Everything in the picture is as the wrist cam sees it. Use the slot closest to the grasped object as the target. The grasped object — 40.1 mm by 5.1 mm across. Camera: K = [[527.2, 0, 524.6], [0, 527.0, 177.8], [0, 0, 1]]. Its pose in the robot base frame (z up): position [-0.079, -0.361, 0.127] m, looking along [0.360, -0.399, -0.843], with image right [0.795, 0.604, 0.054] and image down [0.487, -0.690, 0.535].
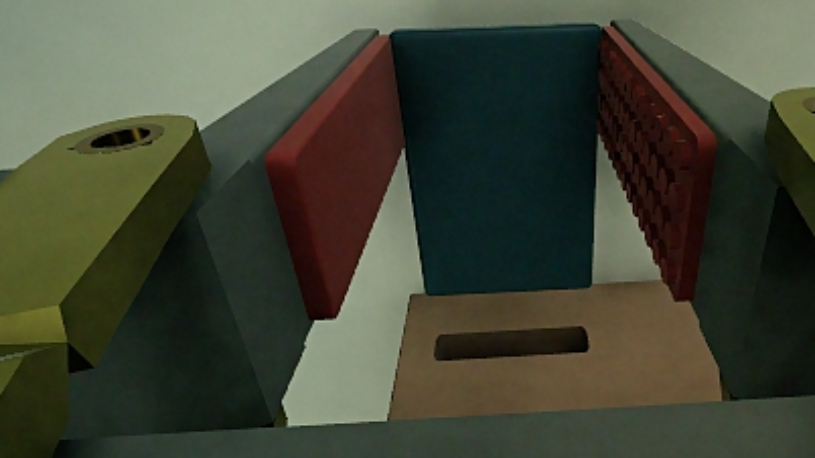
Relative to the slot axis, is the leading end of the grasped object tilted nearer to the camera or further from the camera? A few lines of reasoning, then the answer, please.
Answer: If it were straight, the grasped object would be seen about 46° from end-on
It's seen about 51° from end-on
Its back end leans 51 - 46 = 5° further from the camera, so its leading end points nearer to the camera
Answer: Nearer
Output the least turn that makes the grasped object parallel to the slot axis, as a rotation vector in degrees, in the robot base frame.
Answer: [4, 3, 0]
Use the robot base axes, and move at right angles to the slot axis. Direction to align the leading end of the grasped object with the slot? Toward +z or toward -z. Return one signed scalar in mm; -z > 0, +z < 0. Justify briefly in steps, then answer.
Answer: Move to the right ≈ -0.1 mm, along [0.78, 0.62, -0.01]
Move further from the camera ≈ 10.2 mm, along [-0.01, -0.01, -1.00]
z: -0.1 × -0.01 + 10.2 × -1.0 = -10.2 mm
Answer: 10.2
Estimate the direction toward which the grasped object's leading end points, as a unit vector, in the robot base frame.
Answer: [0.62, -0.78, 0.09]
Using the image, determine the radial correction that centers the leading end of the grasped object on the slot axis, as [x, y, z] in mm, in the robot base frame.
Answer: [-0.2, -0.2, -10.2]
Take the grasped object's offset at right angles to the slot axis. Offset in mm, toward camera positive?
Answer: 10.2 mm
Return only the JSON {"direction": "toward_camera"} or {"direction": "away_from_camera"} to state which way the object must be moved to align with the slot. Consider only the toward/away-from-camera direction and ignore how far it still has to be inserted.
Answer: {"direction": "away_from_camera"}
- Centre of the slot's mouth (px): (511, 343)
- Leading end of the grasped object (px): (508, 288)
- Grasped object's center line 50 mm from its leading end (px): (498, 88)
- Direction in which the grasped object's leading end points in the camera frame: [0.03, 0.89, 0.45]
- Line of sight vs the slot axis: 40 degrees
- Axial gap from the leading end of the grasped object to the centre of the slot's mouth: 31.8 mm
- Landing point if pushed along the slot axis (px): (513, 372)
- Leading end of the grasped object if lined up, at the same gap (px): (506, 260)
